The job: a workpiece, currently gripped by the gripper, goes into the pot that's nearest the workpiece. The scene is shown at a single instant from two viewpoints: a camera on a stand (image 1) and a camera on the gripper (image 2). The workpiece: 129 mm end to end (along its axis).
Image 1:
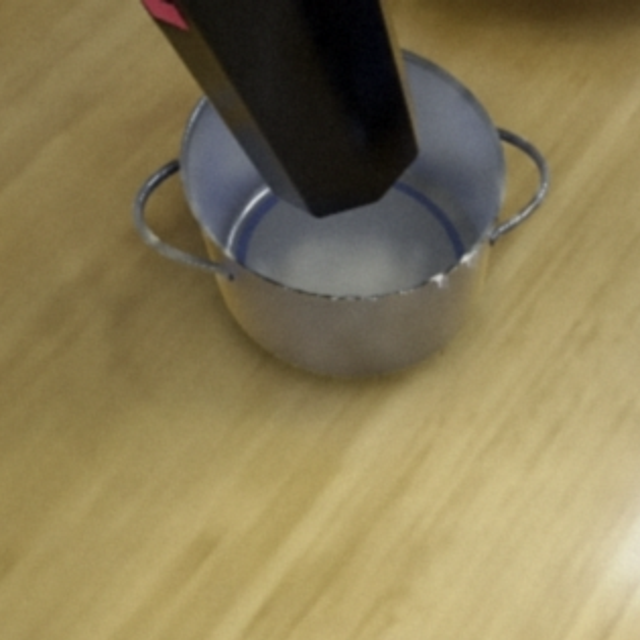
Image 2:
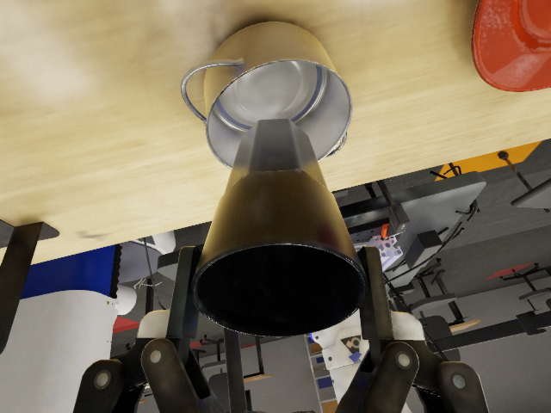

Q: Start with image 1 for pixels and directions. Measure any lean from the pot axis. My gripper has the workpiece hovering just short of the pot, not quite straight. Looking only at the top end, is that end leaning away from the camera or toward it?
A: Away from the camera.

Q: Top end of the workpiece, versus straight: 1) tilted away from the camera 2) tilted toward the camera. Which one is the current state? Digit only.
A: 1

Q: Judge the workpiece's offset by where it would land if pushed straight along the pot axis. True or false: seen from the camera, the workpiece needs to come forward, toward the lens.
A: False

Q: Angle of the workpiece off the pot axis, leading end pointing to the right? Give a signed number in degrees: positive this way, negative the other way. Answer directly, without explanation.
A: 19

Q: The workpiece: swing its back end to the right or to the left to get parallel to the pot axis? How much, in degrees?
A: 19° right
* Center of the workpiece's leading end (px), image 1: (345, 154)
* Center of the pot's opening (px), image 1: (346, 160)
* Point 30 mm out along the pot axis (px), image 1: (342, 85)
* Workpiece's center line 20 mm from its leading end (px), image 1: (321, 101)
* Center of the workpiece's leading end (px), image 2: (275, 149)
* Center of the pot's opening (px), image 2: (280, 131)
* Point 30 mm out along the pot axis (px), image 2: (289, 159)
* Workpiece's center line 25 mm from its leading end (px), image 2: (275, 167)
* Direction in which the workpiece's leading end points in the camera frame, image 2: [-0.02, -0.66, 0.75]
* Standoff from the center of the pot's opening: 12 mm
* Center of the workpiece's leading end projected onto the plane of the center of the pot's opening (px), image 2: (272, 138)
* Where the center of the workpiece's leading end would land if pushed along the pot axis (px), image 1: (346, 183)
